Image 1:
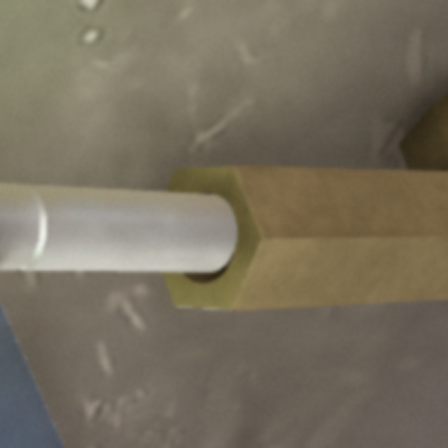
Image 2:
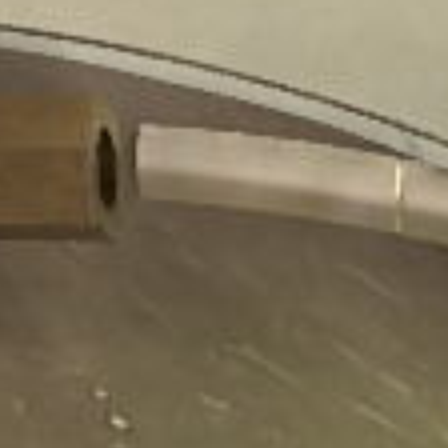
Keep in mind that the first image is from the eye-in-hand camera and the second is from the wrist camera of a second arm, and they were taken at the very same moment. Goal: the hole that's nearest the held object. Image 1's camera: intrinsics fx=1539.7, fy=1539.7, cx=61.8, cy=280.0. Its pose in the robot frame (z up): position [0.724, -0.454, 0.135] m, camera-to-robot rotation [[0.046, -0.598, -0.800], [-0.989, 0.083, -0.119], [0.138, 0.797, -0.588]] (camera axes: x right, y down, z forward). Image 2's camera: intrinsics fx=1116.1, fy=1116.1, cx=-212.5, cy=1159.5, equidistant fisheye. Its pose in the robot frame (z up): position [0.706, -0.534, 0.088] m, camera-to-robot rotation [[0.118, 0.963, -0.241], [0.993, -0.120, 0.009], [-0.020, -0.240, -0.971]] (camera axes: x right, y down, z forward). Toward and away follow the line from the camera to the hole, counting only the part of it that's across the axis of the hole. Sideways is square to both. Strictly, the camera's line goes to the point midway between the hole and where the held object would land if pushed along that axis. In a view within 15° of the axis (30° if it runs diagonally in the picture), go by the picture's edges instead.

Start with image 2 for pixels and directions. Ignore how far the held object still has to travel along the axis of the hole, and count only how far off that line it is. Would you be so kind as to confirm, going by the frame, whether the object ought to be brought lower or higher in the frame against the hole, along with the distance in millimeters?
Lower, 1 mm
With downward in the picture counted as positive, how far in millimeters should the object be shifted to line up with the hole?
+1 mm
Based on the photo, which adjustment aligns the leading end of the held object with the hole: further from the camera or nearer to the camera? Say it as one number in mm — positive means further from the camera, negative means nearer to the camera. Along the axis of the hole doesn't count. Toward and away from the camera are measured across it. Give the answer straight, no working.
6
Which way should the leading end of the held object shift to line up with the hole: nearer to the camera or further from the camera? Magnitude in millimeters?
6 mm further
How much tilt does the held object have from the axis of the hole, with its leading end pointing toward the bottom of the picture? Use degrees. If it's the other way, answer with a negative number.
-2
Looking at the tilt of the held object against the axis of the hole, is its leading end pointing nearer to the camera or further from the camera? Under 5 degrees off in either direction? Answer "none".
none
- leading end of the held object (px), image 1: (215, 233)
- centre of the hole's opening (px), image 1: (202, 237)
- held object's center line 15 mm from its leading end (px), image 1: (102, 230)
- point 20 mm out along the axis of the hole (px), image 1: (58, 239)
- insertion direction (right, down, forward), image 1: [0.78, -0.03, 0.63]
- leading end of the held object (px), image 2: (136, 161)
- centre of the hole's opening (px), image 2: (107, 169)
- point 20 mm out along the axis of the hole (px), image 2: (302, 184)
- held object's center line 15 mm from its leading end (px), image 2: (290, 177)
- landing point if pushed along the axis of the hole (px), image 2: (94, 159)
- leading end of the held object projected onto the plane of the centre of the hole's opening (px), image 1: (244, 233)
